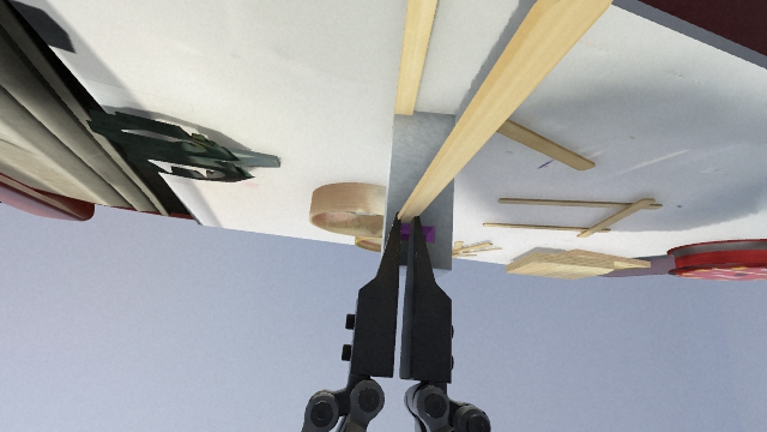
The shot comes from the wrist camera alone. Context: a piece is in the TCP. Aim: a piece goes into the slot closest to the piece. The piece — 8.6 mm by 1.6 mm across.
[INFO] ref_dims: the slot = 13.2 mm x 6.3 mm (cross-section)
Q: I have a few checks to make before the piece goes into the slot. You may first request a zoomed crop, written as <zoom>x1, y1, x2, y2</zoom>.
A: <zoom>340, 150, 460, 270</zoom>
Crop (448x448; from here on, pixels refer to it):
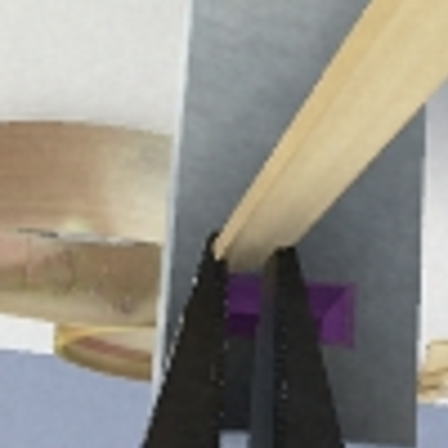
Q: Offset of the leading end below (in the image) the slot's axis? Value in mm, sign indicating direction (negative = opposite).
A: -4.0
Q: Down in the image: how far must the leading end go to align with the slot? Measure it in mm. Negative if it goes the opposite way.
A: 4.0
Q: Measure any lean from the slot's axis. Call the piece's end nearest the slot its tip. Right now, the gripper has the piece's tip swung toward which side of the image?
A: Left
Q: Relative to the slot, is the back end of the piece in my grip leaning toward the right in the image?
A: Yes
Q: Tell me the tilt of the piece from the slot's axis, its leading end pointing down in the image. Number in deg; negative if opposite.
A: -2
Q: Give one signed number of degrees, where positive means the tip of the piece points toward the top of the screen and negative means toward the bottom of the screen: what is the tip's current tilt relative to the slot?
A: 2
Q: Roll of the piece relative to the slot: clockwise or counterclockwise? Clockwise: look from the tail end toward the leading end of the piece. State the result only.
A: Counterclockwise
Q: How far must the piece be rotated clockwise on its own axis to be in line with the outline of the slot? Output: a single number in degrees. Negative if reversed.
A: 20
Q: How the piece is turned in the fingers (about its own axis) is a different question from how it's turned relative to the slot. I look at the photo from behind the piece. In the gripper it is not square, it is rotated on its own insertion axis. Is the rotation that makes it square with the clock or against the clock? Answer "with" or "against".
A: with
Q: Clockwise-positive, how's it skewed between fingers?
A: -21°
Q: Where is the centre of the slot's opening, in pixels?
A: (286, 309)
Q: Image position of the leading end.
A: (239, 263)
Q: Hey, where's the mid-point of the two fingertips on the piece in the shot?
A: (248, 218)
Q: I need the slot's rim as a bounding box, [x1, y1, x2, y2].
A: [226, 277, 345, 342]
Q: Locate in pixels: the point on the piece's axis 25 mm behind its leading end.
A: (283, 206)
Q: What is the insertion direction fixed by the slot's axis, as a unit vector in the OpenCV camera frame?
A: [-0.04, 0.26, 0.96]
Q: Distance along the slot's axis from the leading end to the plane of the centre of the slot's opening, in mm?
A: Hard to tell when looking along the axis: about 0 to 15 mm. A side view would help.
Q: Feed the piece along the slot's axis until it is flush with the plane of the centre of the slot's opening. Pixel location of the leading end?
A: (234, 275)
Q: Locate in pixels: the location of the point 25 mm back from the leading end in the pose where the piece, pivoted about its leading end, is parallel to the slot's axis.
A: (266, 195)
